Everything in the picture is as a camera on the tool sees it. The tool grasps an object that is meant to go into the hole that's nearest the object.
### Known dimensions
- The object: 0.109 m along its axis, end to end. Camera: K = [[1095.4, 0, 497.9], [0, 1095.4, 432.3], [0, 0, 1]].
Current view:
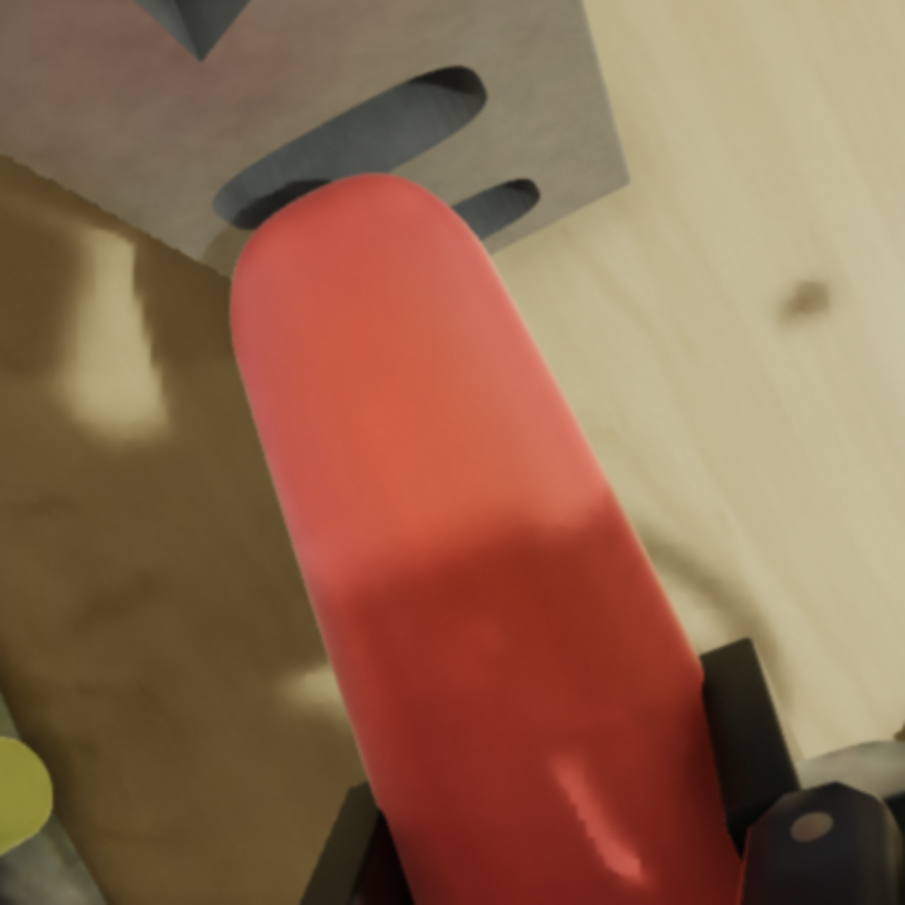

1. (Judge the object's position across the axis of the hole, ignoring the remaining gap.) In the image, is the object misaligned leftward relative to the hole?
Yes
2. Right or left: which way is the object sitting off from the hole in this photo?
left
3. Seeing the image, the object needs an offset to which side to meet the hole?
The right
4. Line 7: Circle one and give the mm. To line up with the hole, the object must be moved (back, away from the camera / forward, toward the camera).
Back, away from the camera, 7.0 mm
